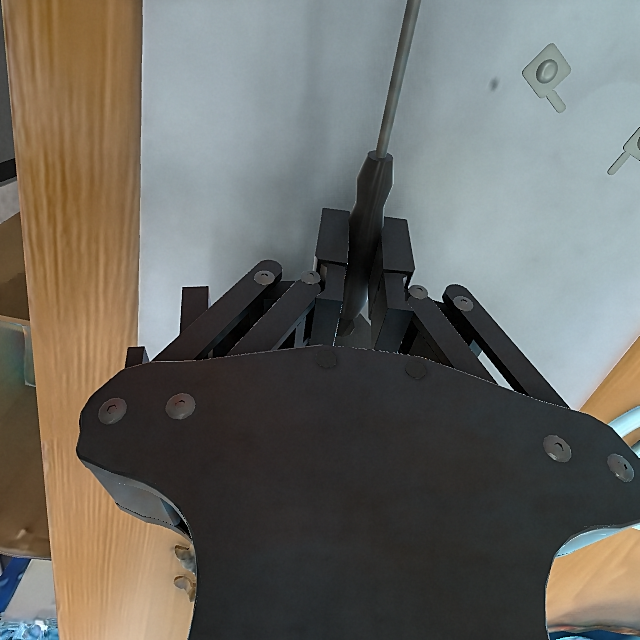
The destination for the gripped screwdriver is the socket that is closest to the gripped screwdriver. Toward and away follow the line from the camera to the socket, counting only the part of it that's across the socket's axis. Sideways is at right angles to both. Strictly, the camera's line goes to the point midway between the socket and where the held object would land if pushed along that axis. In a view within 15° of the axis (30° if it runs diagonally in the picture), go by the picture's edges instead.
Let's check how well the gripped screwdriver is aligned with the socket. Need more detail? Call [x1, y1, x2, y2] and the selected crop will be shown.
[300, 180, 480, 360]
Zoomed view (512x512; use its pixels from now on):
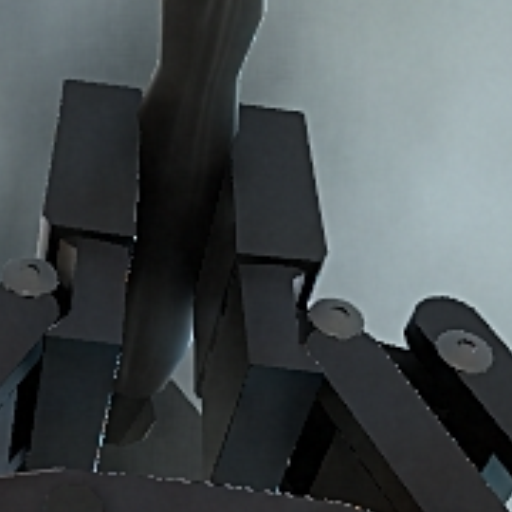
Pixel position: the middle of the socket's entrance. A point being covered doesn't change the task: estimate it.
(100, 398)
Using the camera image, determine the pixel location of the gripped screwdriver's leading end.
(131, 378)
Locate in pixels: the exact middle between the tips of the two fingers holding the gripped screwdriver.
(169, 167)
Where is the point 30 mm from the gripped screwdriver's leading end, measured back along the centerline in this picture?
(182, 144)
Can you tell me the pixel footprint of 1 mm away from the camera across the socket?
6.3
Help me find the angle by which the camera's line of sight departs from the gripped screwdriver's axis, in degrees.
47°
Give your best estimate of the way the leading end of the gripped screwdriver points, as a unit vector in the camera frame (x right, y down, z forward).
[-0.11, 0.70, 0.71]
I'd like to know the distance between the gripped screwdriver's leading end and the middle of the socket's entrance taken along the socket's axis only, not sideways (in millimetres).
1 mm
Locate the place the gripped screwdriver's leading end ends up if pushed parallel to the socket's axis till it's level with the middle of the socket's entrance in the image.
(128, 382)
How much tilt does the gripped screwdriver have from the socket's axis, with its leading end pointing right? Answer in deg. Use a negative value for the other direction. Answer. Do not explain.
+14
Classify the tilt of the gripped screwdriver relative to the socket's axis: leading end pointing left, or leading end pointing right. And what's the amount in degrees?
Right, 14°
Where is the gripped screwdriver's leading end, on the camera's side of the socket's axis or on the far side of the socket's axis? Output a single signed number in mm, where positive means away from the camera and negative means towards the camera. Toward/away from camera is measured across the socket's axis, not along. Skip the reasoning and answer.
+5
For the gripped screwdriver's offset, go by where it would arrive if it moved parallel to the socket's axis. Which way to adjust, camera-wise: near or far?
Near.
